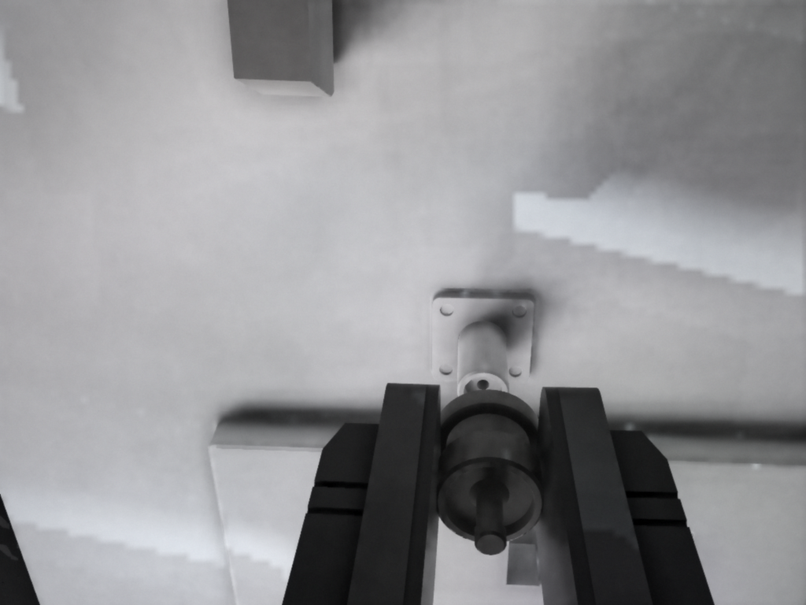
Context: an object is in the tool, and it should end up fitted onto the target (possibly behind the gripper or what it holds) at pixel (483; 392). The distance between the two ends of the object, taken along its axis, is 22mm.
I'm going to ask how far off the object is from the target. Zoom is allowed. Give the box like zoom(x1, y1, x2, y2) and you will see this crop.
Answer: zoom(280, 195, 690, 605)
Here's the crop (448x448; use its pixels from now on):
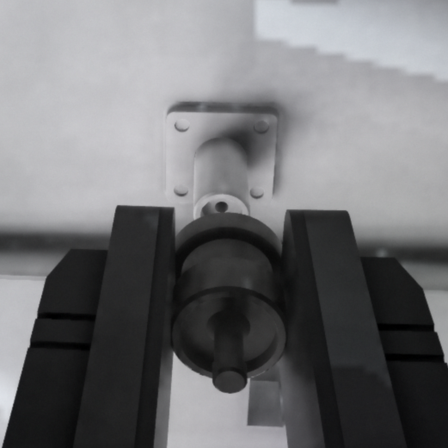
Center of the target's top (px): (221, 216)
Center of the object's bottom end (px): (226, 259)
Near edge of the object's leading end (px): (225, 209)
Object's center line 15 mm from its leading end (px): (228, 337)
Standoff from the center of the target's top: 15 mm
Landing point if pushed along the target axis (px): (224, 191)
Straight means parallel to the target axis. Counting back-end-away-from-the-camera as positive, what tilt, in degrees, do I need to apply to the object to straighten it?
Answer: 4 degrees
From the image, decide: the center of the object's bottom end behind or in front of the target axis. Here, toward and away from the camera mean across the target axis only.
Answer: In front
